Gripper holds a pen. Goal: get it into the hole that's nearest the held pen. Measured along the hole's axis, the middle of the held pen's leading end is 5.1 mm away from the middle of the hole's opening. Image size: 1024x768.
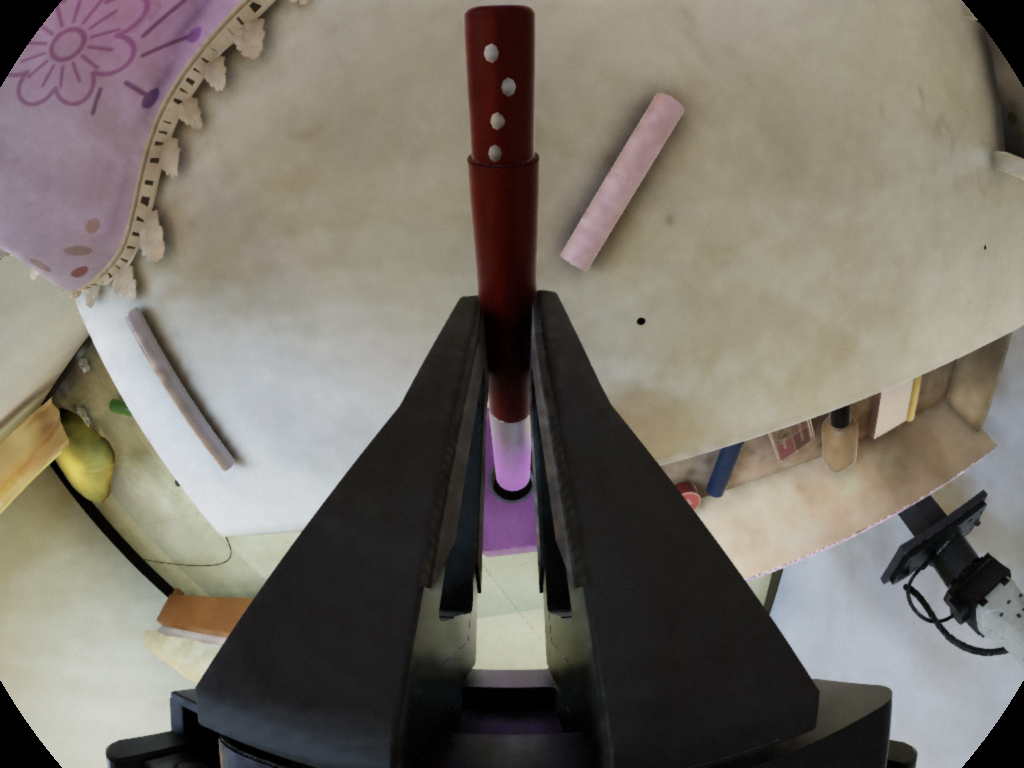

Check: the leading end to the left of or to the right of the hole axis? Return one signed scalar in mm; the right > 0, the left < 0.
0
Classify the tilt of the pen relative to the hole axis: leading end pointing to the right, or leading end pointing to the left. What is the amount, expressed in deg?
0°
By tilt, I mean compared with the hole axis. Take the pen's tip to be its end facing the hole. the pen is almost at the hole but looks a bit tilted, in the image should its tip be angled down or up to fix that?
its tip should be angled up.
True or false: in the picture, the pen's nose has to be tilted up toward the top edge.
True
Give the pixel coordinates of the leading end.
(513, 476)
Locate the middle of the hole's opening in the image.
(512, 479)
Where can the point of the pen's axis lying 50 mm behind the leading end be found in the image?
(510, 382)
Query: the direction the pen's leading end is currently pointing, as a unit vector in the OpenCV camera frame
[0.02, 0.64, 0.77]
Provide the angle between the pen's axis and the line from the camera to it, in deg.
27°
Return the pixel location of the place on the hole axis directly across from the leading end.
(511, 476)
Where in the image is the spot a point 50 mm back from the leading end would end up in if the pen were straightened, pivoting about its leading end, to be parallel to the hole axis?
(508, 421)
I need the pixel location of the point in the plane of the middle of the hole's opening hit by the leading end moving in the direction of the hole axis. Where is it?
(513, 480)
